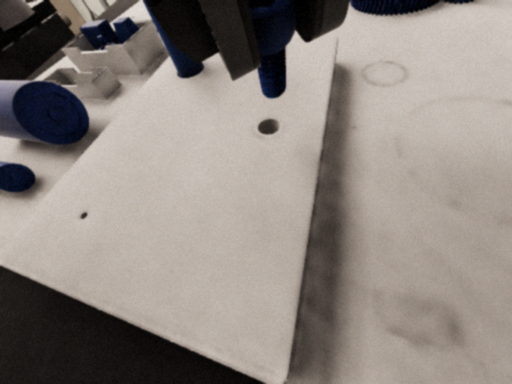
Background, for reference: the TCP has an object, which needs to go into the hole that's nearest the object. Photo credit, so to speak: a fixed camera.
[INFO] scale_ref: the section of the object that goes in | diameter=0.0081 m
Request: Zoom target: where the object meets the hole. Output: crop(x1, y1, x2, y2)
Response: crop(210, 0, 410, 200)
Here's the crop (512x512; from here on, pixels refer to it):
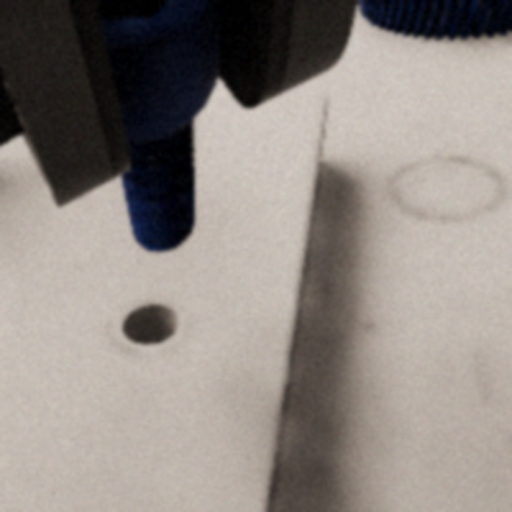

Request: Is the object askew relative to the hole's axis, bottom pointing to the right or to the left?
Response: right

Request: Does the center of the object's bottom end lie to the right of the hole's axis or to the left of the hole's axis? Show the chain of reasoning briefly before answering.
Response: Bottom at (163, 225), hole at (150, 323)
Gap along the axis ≈ 16.4 mm
Pushed straight in, it lands at (171, 324)
Its miss has a component of 20.8 px to the right
Scale that way ≈ 6.3 px/mm
Offset = 20.8 / 6.3 = 3.3 mm
So: right

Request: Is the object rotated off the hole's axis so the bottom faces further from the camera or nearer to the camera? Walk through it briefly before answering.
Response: If it were straight, the object would be seen about 59° from end-on
It's seen about 36° from end-on
Its rear end leans 59 - 36 = 23° nearer to the camera, so its bottom points further from the camera
So: further

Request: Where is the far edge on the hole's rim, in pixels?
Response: (149, 304)

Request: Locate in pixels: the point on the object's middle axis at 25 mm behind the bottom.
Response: (140, 21)

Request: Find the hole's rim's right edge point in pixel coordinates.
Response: (179, 319)

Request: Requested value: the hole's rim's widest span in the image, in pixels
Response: 56 px

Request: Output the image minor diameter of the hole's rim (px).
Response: 38 px

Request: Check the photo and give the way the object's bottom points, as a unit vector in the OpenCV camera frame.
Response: [0.17, 0.12, 0.98]
